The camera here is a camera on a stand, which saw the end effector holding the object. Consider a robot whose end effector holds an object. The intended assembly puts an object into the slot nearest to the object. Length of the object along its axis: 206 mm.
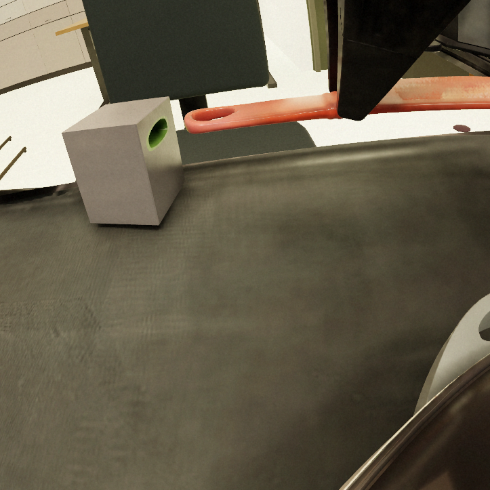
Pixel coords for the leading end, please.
(185, 122)

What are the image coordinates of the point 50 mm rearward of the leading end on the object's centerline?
(293, 107)

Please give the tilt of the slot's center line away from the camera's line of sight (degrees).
68 degrees

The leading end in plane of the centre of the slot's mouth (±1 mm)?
No

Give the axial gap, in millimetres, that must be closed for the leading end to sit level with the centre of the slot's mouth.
14.6 mm

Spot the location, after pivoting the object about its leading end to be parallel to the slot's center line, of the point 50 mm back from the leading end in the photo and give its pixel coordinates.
(294, 117)

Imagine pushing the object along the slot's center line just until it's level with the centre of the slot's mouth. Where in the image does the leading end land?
(156, 125)

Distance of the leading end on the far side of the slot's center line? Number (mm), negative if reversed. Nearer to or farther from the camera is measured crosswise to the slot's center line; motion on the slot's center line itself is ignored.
-1.6

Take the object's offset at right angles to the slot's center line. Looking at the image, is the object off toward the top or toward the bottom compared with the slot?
It's off toward the top of the image.

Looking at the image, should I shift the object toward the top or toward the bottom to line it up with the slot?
Shift it toward the bottom of the image.

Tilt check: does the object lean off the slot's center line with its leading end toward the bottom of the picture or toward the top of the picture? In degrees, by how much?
Down, 5 degrees

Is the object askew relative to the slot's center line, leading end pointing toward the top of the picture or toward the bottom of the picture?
Down
